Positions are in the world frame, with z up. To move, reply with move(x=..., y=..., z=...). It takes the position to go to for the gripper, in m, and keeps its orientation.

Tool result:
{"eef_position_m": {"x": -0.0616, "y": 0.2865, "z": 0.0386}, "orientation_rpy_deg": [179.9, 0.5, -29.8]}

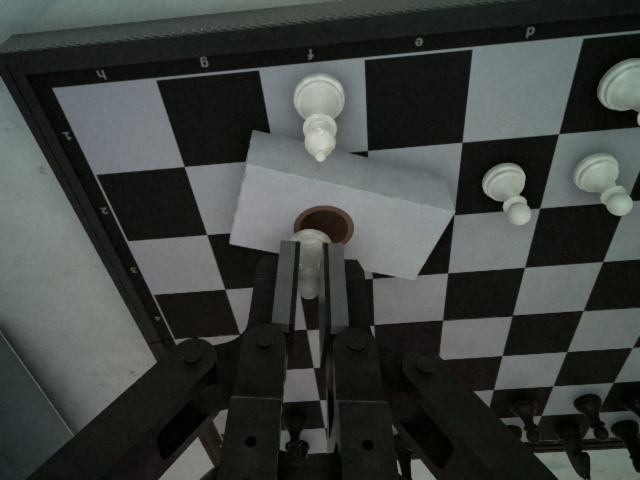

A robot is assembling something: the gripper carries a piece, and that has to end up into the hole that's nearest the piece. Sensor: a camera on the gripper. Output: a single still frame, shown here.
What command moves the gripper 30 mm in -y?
move(x=-0.0616, y=0.2565, z=0.0386)
